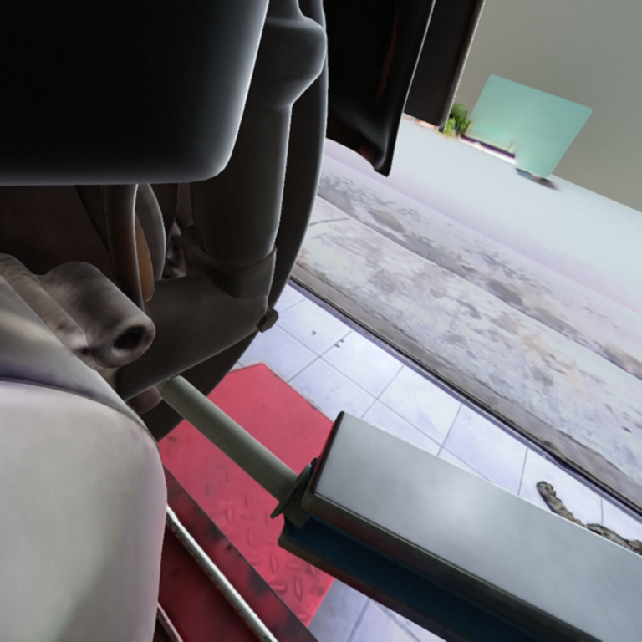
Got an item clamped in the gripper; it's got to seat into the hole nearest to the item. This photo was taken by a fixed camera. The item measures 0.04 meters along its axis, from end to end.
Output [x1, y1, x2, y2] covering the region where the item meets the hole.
[50, 290, 270, 510]
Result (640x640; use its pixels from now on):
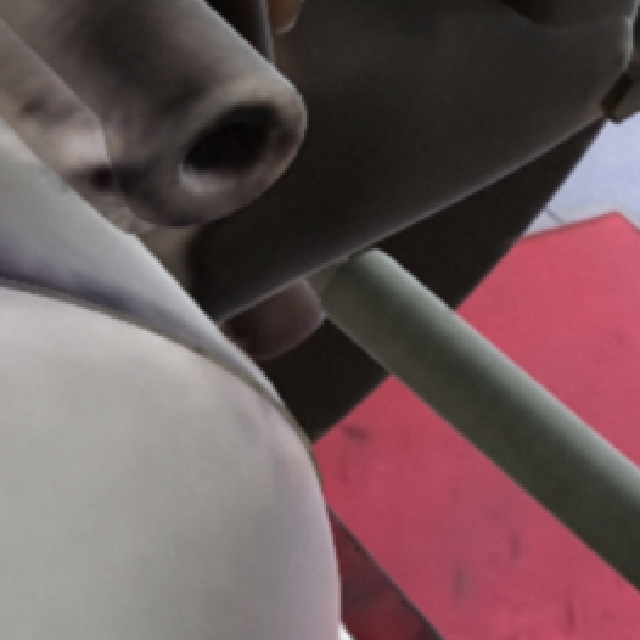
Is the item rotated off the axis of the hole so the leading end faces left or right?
Left
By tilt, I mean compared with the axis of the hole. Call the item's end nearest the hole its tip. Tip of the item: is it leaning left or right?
Left.
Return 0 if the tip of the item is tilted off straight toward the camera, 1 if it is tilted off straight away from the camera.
0
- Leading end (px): (347, 276)
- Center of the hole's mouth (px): (224, 156)
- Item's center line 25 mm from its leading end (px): (597, 492)
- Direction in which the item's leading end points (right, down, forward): [-0.79, -0.57, 0.21]
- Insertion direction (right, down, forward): [-0.76, -0.56, 0.34]
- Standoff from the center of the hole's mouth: 16.0 mm
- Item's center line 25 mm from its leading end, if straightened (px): (575, 506)
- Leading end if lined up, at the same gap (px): (346, 279)
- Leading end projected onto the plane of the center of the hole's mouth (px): (226, 154)
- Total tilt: 8 deg
